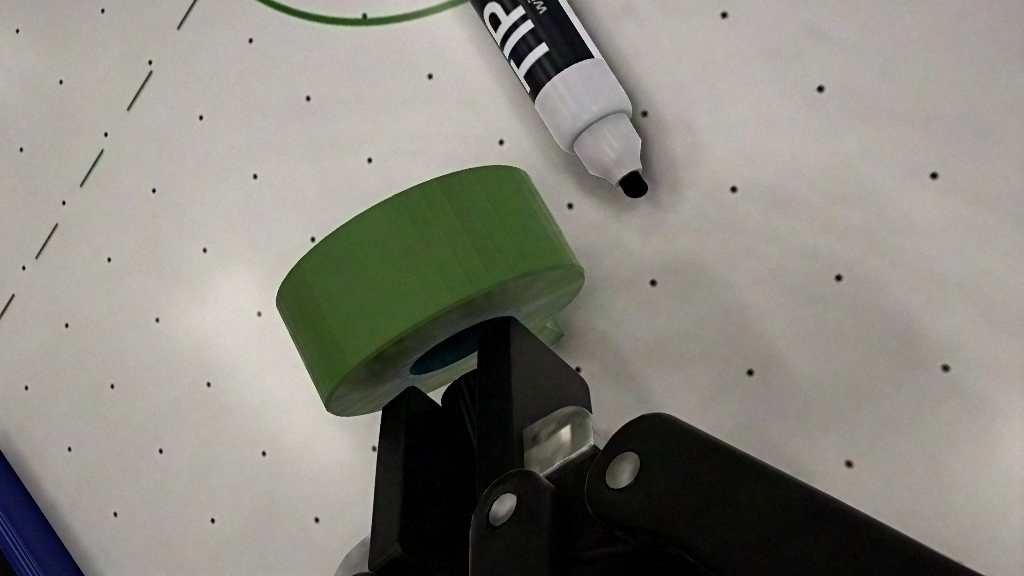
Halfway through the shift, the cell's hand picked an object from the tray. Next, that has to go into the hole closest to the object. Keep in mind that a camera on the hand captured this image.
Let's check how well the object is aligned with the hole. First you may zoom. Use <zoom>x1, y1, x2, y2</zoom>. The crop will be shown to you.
<zoom>360, 240, 560, 440</zoom>
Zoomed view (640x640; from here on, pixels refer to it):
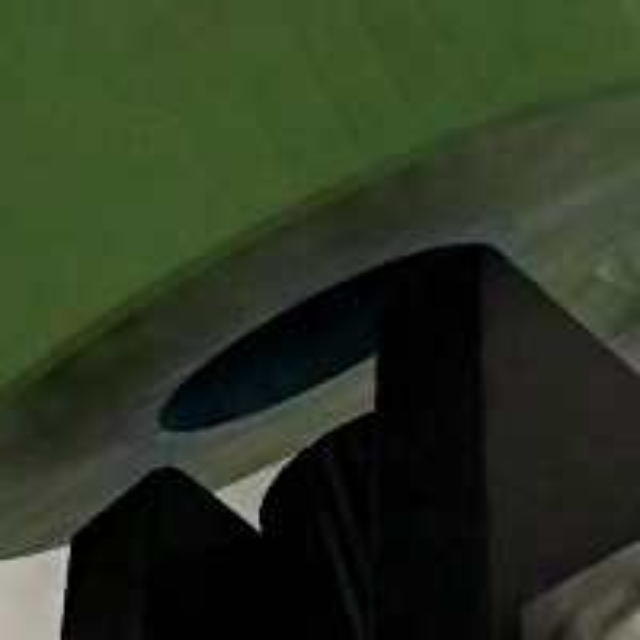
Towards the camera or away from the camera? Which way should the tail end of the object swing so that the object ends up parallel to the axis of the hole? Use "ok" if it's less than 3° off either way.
Away
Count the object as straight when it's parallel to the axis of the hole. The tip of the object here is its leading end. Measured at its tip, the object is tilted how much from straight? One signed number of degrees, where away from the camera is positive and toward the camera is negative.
+17°
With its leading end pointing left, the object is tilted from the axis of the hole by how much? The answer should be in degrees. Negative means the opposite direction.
-7
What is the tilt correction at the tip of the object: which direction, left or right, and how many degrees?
Left, 7°
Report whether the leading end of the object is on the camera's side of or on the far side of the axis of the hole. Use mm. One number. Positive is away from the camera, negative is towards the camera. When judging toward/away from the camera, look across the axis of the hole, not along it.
0.1
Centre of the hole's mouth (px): (322, 339)
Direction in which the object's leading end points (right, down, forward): [-0.33, -0.78, 0.53]
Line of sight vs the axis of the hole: 77°
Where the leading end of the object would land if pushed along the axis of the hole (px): (325, 339)
